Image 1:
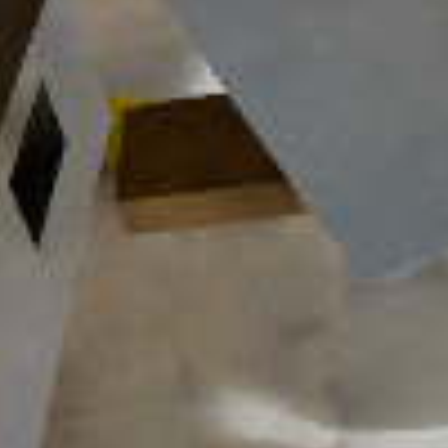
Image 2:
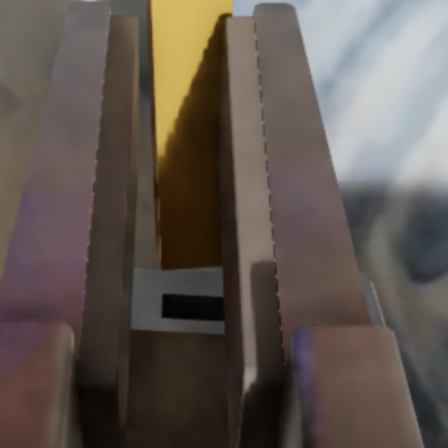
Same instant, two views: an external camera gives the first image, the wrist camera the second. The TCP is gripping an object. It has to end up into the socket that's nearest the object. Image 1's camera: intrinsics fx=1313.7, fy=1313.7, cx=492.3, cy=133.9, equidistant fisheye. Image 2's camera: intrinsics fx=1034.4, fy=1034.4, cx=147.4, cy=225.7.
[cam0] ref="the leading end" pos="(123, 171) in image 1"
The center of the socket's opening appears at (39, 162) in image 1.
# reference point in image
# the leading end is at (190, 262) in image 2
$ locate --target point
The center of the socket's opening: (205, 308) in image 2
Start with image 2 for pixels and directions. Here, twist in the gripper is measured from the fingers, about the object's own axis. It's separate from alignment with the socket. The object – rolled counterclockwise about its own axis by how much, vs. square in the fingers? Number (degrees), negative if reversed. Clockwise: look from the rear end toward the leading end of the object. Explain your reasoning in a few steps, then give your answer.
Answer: Across its leading end, its midline runs from (158, 265) to (221, 259)
Square in the fingers, that would run from (158, 262) to (222, 262)
So it's rolled about 11° counterclockwise
Answer: 11

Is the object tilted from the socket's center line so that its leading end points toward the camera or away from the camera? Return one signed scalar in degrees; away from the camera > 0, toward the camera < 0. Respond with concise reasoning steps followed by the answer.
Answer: If it were straight, the object would be seen about 60° from end-on
It's seen about 61° from end-on
Its rear end leans 61 - 60 = 1° away from the camera, so its leading end points toward the camera
Answer: -1

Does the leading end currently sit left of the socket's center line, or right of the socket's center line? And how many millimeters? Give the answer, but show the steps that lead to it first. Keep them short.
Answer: Leading end at (190, 262), socket at (205, 308)
Gap along the axis ≈ 4.4 mm
Pushed straight in, it lands at (187, 293)
Its miss has a component of 18.3 px left
Scale that way ≈ 8.08 px/mm
Offset = 18.3 / 8.08 = 2.3 mm
Answer: 2.3 mm left

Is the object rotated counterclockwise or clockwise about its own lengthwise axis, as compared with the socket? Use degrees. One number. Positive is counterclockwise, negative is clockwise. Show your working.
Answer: Across its leading end, its midline runs from (158, 265) to (221, 259)
Matched to the socket, that would run from (158, 262) to (222, 262)
So it's rolled about 12° counterclockwise
Answer: 12

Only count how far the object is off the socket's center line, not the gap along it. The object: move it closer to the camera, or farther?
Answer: Closer

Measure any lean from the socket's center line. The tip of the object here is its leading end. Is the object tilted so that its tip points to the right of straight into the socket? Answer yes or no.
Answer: yes

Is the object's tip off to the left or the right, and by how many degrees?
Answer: The right, 4°
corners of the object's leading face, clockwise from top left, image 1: (118, 108), (131, 142), (128, 236), (114, 202)
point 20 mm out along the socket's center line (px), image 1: (350, 123)
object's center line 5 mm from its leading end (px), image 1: (197, 161)
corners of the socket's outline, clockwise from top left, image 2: (162, 293), (246, 298), (249, 322), (161, 318)
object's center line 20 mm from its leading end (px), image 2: (190, 109)
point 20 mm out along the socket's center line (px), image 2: (217, 159)
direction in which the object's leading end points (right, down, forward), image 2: [0.02, 0.89, 0.45]
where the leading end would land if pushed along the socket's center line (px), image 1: (60, 179)
